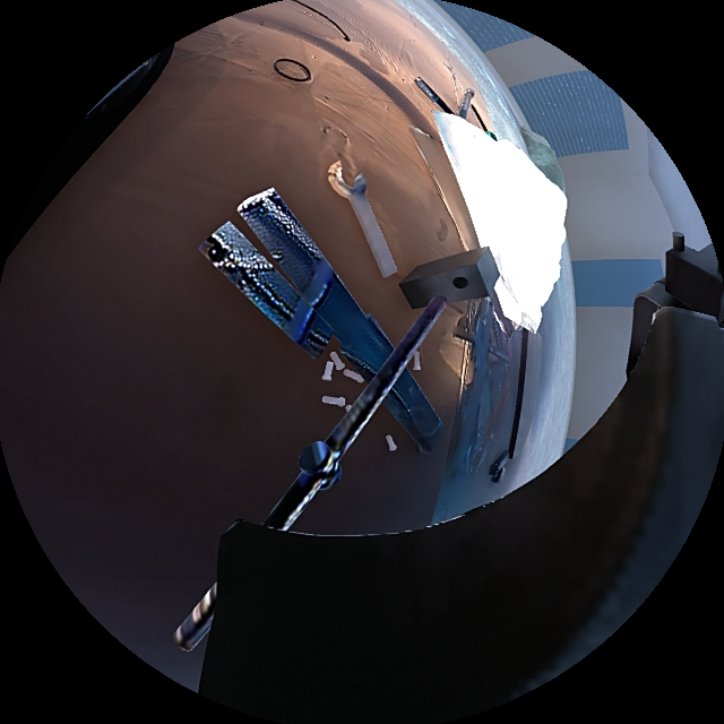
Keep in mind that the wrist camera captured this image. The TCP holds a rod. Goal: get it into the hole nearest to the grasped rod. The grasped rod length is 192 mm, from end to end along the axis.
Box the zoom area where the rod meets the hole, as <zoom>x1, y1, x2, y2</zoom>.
<zoom>380, 240, 500, 360</zoom>
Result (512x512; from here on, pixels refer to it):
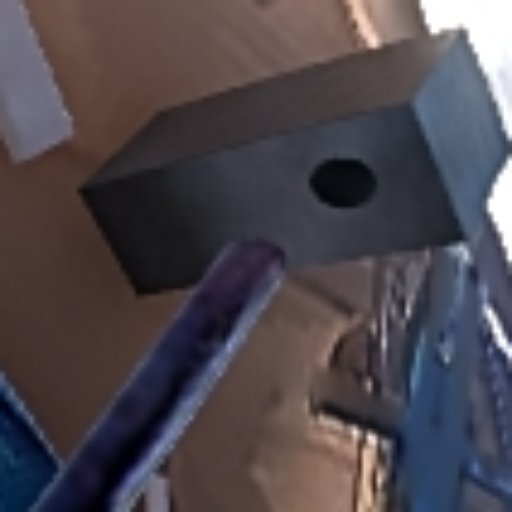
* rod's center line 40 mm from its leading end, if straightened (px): [97, 464]
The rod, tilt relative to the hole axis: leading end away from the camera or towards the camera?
away
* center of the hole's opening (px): [343, 183]
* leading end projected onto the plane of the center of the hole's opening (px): [312, 183]
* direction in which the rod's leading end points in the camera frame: [0.54, -0.67, 0.51]
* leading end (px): [255, 259]
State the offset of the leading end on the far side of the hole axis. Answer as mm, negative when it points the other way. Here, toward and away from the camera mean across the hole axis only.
+3
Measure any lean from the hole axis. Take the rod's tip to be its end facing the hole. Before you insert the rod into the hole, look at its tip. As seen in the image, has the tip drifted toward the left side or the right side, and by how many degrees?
The left side, 2.5 degrees
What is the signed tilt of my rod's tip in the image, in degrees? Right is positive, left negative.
-2.5°
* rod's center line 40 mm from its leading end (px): [118, 464]
